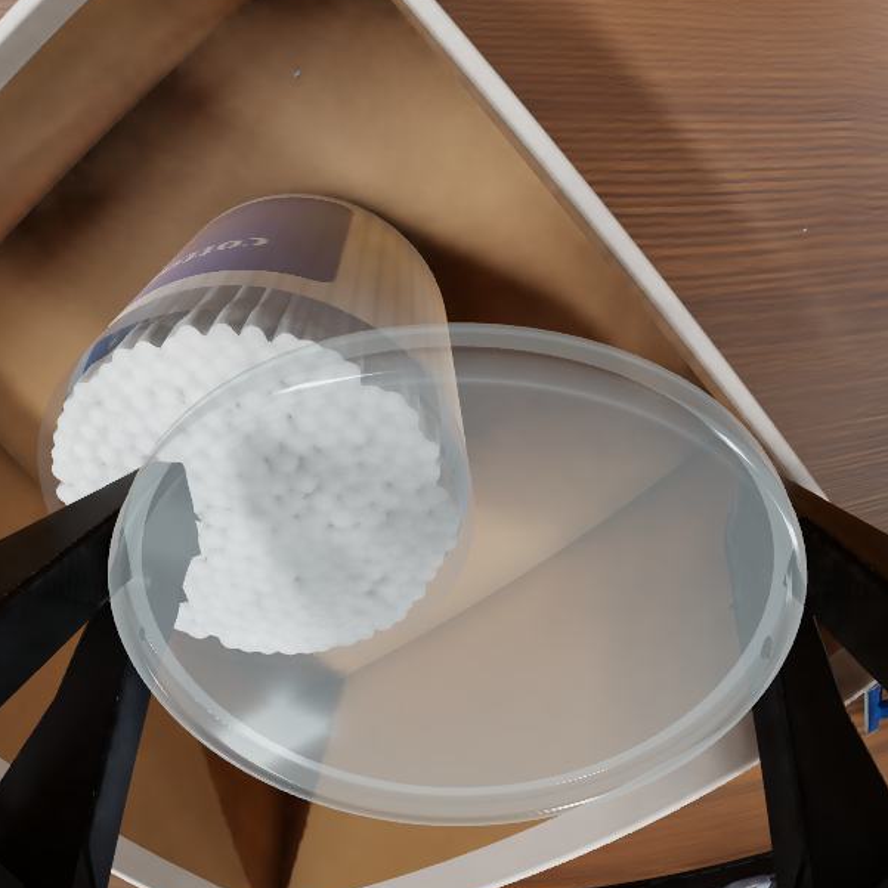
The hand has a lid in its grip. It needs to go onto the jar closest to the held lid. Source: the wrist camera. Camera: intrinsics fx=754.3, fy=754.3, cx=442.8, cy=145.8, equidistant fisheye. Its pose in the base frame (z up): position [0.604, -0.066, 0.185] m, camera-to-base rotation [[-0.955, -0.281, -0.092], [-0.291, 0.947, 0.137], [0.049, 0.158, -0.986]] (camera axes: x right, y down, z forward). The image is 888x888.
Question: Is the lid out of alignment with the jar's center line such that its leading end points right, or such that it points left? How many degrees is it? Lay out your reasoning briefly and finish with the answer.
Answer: Leading end at (456, 628)
10 mm back along its center line: (456, 691)
If it were straight, that would be at (462, 690)
The difference has a component of 6.4 px left
At about 9.33 px/mm, that's 6.4 / 9.33 = 0.7 mm
Its tail end leans asin(0.7 / 10) = 4° that way, so its leading end points right
=> right, 4°
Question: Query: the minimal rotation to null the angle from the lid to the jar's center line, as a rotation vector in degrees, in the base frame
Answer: [2, -4, 0]
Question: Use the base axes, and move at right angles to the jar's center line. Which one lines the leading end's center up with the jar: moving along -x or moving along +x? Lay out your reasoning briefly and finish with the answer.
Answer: Move right ≈ -30.2 mm, along [-0.99, -0.14, 0.00]
Move farther from the camera ≈ 15.8 mm, along [-0.14, 0.99, 0.00]
x: -30.2 × -0.99 + 15.8 × -0.14 = 27.7 mm
=> +x
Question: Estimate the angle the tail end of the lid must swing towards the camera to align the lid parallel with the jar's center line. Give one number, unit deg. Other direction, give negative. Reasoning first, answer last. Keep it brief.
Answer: If it were straight, the lid would be seen about 46° from end-on
It's seen about 47° from end-on
Its tail end leans 47 - 46 = 1° farther from the camera, so its leading end points closer to the camera
=> 1
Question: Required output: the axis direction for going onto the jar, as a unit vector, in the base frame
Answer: [0.00, 0.00, -1.00]
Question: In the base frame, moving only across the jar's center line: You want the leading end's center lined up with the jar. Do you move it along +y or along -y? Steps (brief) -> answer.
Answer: Move right ≈ -30.2 mm, along [-0.99, -0.14, 0.00]
Move farther from the camera ≈ 15.8 mm, along [-0.14, 0.99, 0.00]
y: -30.2 × -0.14 + 15.8 × 0.99 = 19.9 mm
=> +y
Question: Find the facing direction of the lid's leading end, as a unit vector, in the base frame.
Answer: [-0.06, -0.04, -1.00]
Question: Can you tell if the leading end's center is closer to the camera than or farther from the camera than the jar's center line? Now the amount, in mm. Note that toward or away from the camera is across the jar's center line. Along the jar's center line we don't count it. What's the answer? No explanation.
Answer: closer, 15.8 mm
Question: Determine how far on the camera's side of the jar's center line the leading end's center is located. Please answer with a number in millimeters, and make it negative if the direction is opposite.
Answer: 15.8
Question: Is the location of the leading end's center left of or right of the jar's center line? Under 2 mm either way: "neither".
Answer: right
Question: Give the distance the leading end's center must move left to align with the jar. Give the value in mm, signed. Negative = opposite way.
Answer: 30.2
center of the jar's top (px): (246, 516)
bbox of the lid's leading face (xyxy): [124, 322, 793, 794]
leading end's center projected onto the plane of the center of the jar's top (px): (441, 464)
